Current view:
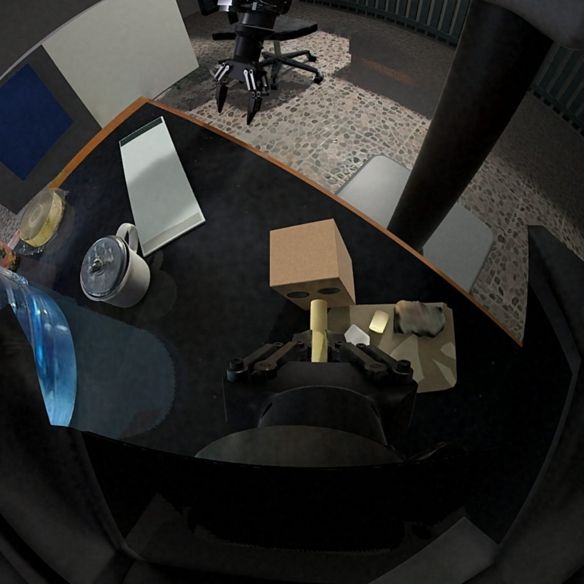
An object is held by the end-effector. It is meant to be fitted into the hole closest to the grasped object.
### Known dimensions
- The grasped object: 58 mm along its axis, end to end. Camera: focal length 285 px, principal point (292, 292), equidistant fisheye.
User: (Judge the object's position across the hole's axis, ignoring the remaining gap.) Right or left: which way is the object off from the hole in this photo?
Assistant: It's off to the left.

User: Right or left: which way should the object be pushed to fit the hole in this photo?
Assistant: It should be pushed to the right.

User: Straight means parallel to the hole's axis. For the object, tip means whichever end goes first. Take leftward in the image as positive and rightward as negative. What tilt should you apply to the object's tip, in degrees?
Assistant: 3°

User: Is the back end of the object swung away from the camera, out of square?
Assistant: No
